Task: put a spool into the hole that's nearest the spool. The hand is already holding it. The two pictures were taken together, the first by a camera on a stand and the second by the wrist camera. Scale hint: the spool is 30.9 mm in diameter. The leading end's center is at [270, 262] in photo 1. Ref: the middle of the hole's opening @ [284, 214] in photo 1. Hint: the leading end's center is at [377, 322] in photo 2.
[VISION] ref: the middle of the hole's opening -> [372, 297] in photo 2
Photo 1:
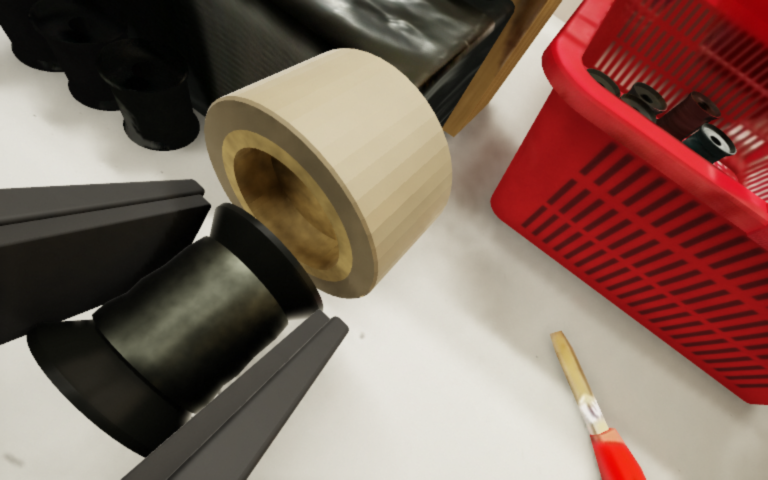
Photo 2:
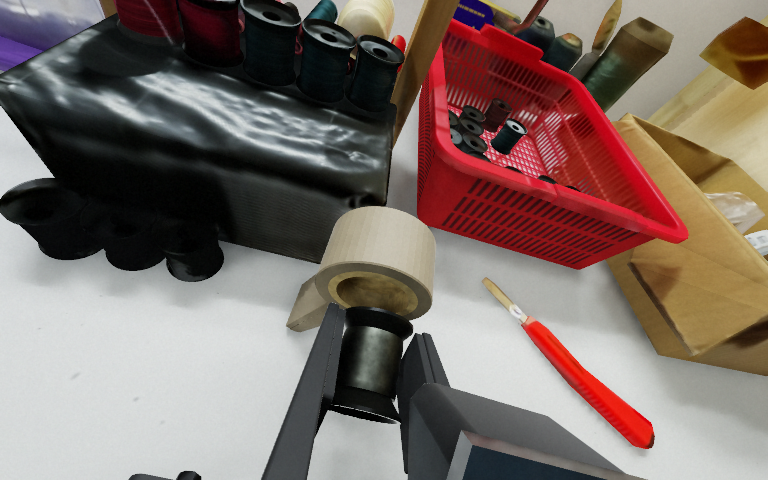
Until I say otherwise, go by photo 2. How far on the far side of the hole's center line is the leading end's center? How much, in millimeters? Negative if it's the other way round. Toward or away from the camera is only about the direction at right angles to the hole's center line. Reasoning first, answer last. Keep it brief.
Photo 2: leading end at [377, 322], hole at [372, 297]
Photo 1: leading end at [270, 262], hole at [284, 214]
Let g be the gap along the axis, d the offset away from photo 2's camera, and s the offset to the right in photo 2
s ≈ 4.1 mm
In photo 2 it looks 10.0 mm out along the axis: 0.89 g + 0.46 d - 0.01 s = 10.0
In photo 1 it looks 6.4 mm across the axis (down is positive): 0.57 d + 0.82 s = 6.4
Solving: g = 8.5 mm, d = 5.3 mm
So: 5.3
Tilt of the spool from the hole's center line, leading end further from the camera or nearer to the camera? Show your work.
Leading end at [377, 322]
30 mm back along its center line: [360, 401]
If it were straight, that would be at [362, 401]
The difference has a component of 0.7 px further from the camera
At about 0.51 px/mm, that's 0.7 / 0.51 = 1.4 mm
Its tail end leans asin(1.4 / 30) = 3° that way, so its leading end points nearer to the camera
So: Nearer
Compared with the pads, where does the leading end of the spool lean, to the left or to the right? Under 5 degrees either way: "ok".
ok
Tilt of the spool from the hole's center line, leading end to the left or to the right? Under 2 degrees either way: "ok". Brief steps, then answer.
Leading end at [377, 322]
30 mm back along its center line: [360, 401]
If it were straight, that would be at [362, 401]
The difference has a component of 1.5 px to the left
At about 2.78 px/mm, that's 1.5 / 2.78 = 0.5 mm
Its tail end leans asin(0.5 / 30) = 1° that way, so its leading end points to the right
So: ok
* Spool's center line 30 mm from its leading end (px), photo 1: [134, 375]
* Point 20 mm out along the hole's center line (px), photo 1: [204, 273]
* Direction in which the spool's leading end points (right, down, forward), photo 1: [0.61, -0.61, 0.50]
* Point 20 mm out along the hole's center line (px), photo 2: [362, 343]
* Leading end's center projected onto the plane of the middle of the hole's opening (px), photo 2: [380, 304]
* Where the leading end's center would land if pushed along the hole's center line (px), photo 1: [299, 239]
